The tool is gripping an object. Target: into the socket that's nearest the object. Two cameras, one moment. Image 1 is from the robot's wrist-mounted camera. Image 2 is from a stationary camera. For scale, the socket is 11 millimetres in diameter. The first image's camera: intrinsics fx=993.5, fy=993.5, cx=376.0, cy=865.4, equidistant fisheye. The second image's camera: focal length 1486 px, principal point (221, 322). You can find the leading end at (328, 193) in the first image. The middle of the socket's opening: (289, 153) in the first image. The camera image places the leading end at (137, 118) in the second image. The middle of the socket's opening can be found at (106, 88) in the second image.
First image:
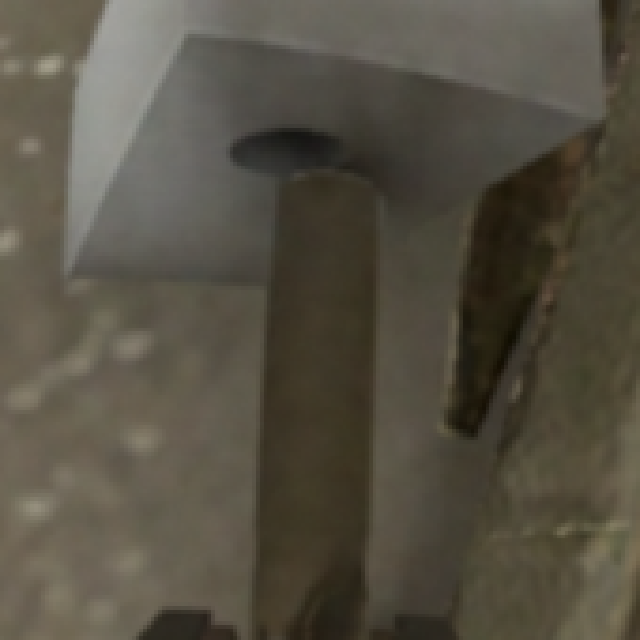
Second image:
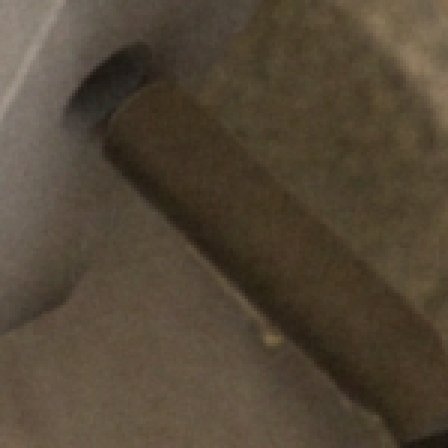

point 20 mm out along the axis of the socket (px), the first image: (287, 354)
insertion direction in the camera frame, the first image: [0.00, -0.96, -0.28]
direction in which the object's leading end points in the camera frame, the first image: [0.03, -0.99, -0.15]
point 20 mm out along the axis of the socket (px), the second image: (255, 242)
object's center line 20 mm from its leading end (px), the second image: (281, 257)
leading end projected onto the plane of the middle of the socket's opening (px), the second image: (124, 104)
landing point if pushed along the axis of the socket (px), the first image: (328, 175)

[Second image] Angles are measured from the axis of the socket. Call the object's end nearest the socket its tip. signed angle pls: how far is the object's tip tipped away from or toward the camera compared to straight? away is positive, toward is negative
+7.2°

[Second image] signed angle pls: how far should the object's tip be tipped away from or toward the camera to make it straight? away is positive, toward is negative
-7.2°

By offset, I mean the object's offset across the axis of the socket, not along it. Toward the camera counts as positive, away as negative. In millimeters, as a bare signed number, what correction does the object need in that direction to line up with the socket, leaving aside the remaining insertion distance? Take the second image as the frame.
6

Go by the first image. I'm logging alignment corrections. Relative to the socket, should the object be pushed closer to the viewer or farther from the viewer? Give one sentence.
It should be pushed closer to the viewer.

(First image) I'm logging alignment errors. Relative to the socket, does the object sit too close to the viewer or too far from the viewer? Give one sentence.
It sits too far from the viewer.

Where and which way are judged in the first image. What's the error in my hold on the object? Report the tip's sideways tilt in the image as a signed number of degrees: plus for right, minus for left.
2.3°

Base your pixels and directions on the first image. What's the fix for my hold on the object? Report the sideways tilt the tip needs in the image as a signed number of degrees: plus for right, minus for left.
-2.3°
